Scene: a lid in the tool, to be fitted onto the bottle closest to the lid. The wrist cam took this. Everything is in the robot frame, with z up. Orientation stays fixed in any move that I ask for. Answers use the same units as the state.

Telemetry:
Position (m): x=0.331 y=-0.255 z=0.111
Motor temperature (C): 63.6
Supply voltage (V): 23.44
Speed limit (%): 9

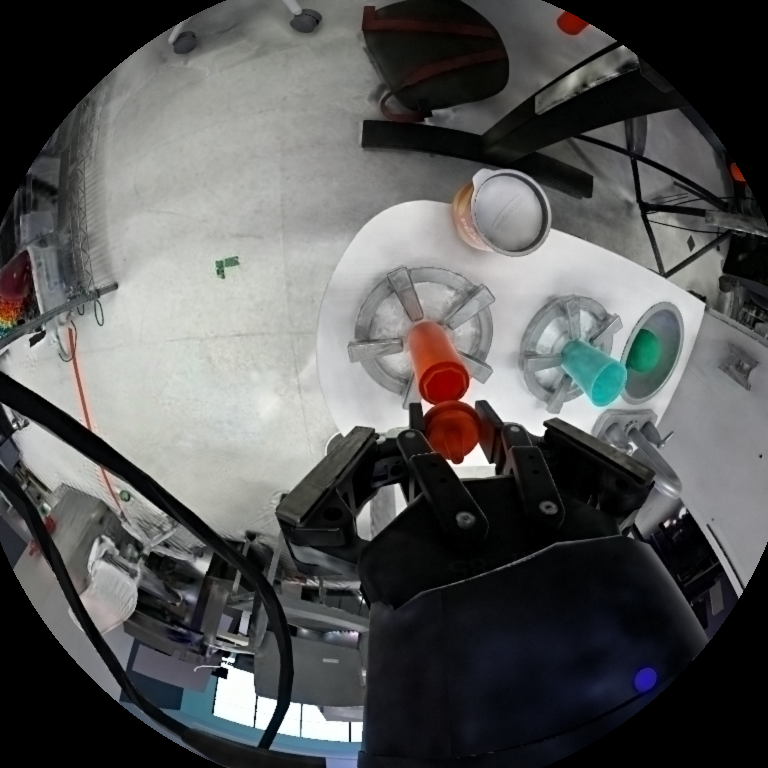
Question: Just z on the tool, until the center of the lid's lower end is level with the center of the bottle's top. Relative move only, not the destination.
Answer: x=0.000 y=0.000 z=-0.033
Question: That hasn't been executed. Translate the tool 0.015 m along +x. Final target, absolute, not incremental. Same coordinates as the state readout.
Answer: x=0.346 y=-0.255 z=0.111
